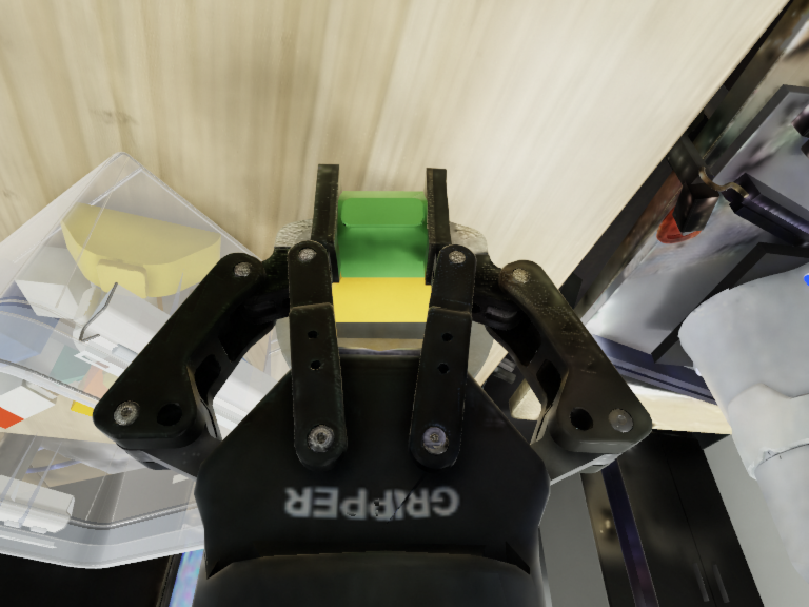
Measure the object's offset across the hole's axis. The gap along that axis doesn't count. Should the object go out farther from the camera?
No
